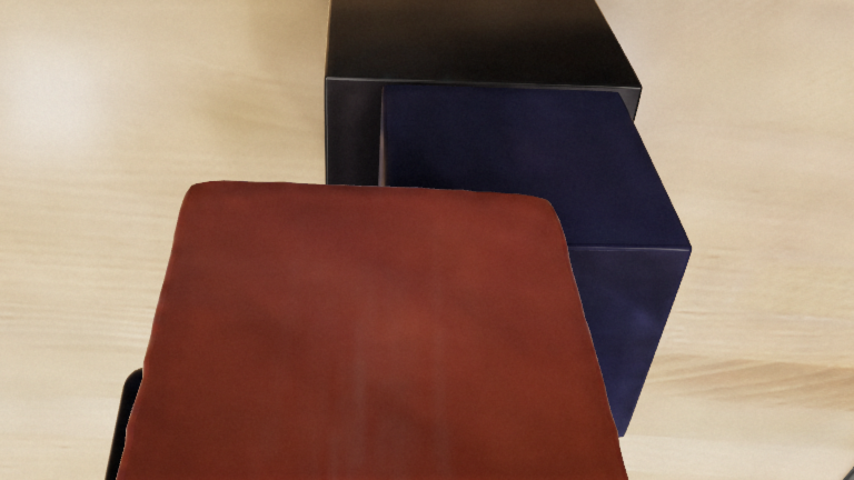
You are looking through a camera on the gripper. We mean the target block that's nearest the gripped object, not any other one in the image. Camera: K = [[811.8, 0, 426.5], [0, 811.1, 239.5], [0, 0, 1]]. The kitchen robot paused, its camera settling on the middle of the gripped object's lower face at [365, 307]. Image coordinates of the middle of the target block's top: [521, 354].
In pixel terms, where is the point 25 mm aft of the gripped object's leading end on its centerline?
[366, 446]
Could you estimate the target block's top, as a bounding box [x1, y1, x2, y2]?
[376, 243, 697, 440]
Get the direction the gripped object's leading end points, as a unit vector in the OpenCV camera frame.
[-0.06, -0.69, 0.72]
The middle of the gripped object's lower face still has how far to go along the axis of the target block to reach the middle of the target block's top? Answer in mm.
4 mm
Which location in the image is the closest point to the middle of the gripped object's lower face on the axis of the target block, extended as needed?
[524, 370]
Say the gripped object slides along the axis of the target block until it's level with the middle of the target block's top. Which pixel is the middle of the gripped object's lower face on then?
[365, 290]
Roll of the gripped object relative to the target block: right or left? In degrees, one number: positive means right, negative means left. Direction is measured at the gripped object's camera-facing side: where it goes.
+1.1
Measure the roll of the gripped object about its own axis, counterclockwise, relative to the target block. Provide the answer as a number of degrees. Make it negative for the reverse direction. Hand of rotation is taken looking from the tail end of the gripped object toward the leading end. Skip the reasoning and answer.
-1.1
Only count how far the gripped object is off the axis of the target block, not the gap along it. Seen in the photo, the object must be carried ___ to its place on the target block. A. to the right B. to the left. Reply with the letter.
A
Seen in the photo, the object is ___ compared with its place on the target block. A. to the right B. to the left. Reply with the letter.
B
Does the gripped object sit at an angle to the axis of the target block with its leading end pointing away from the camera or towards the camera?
towards
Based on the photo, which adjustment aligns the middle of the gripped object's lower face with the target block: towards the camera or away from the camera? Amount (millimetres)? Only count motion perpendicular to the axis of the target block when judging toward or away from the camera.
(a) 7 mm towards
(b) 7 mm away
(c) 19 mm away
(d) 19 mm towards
c
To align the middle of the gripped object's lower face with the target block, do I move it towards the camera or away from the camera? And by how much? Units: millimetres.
away, 19 mm
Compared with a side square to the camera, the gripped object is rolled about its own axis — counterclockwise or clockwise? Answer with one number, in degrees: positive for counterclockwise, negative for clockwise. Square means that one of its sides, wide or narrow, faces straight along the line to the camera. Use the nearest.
-2.9
